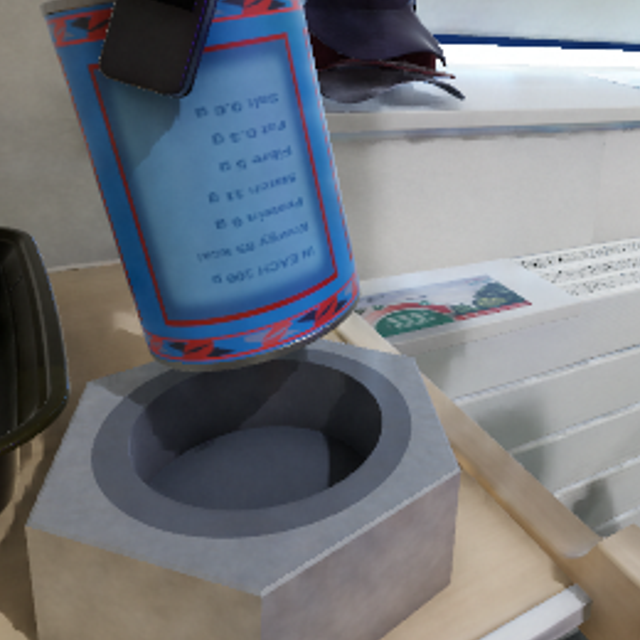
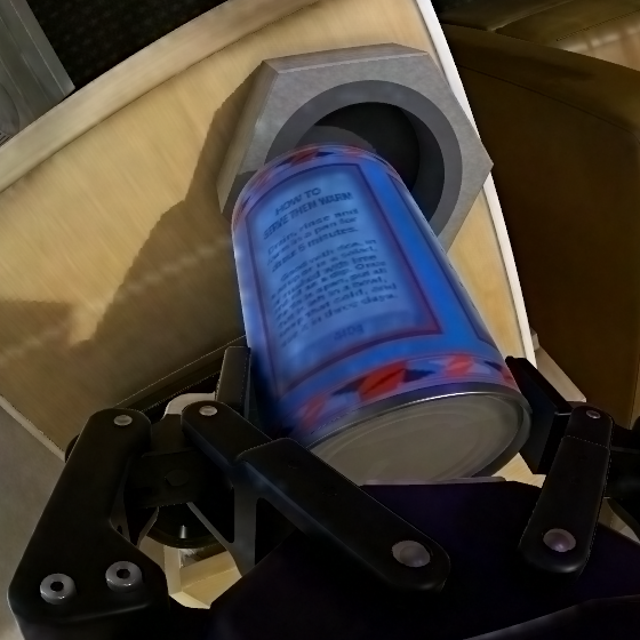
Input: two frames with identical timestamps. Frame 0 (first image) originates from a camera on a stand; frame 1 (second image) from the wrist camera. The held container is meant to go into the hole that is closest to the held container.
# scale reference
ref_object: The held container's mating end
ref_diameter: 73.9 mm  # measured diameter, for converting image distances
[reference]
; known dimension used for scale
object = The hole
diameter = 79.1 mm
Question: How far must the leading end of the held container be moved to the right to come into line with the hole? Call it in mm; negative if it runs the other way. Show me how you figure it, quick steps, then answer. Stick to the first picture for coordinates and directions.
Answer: Leading end at [258, 314], hole at [261, 421]
Gap along the axis ≈ 24.8 mm
Pushed straight in, it lands at [259, 375]
Its miss has a component of 2.1 px to the left
Scale that way ≈ 3.0 px/mm
Offset = 2.1 / 3.0 = 0.7 mm
Answer: 0.7
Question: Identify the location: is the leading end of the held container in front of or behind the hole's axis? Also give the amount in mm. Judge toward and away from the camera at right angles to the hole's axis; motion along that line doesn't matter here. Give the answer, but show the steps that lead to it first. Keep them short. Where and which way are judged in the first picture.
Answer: The first picture: leading end at [258, 314], hole at [261, 421]
The second picture: leading end at [321, 220], hole at [367, 186]
Let g be the gap along the axis, d the offset away from the first picture's camera, and s the offset to the right in the first picture
s ≈ -0.7 mm
In the first picture it looks 36.5 mm out along the axis: 0.82 g + 0.57 d = 36.5
In the second picture it looks -2.3 mm out along the axis: 0.47 g - 0.51 d - 0.73 s = -2.3
Solving: g = 24.8 mm, d = 28.4 mm
Answer: behind, 28.4 mm
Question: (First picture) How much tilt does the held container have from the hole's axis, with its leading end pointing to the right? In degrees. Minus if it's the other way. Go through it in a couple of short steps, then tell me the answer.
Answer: Leading end at [258, 314]
50 mm back along its center line: [224, 181]
If it were straight, that would be at [258, 179]
The difference has a component of 33.5 px to the left
At about 3.11 px/mm, that's 33.5 / 3.11 = 10.8 mm
Its back end leans asin(10.8 / 50) = 12° that way, so its leading end points to the right
Answer: 12
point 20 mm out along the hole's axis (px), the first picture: [261, 367]
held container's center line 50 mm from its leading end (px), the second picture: [351, 308]
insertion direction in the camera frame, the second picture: [-0.18, -0.52, 0.84]
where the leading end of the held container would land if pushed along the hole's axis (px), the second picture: [307, 198]
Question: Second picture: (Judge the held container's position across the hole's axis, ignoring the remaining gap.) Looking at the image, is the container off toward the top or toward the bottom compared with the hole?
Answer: It's off toward the bottom of the image.
